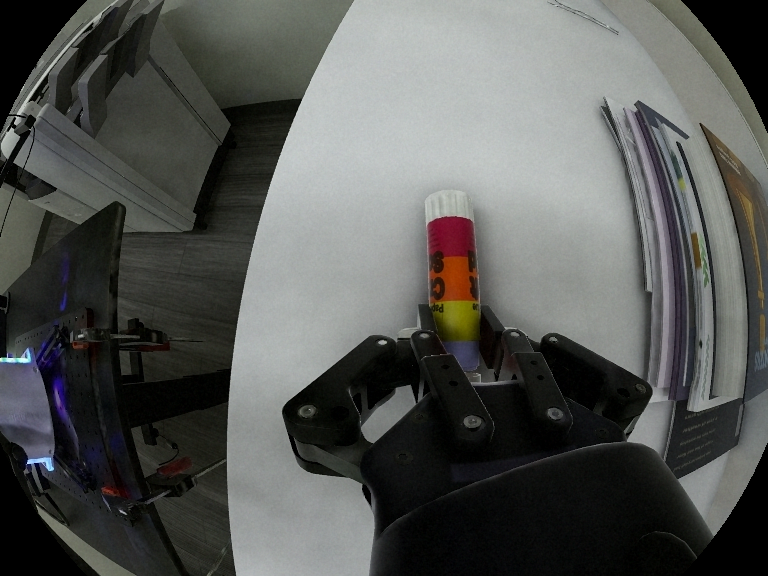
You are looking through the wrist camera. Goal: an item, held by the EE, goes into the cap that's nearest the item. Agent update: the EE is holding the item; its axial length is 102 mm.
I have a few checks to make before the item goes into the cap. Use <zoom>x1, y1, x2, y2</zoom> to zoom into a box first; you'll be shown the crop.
<zoom>340, 150, 580, 390</zoom>
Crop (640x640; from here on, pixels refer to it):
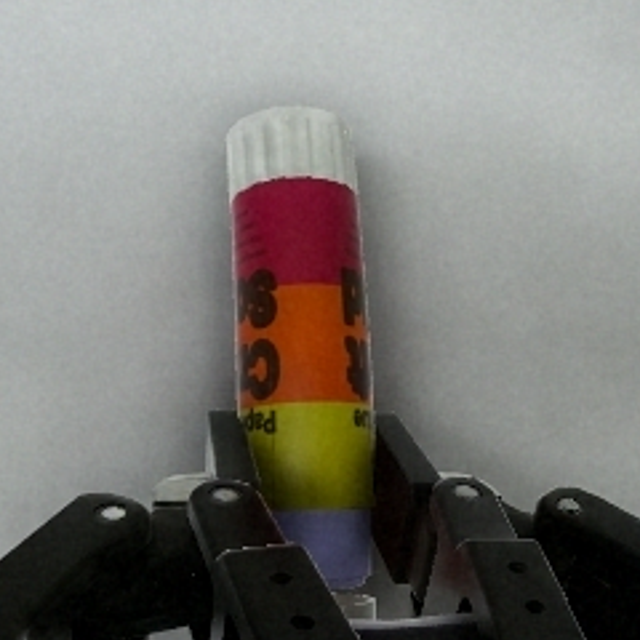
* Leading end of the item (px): (307, 585)
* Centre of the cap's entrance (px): (307, 600)
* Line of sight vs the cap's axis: 84°
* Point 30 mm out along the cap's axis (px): (307, 459)
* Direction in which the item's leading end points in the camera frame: [-0.01, 0.98, -0.19]
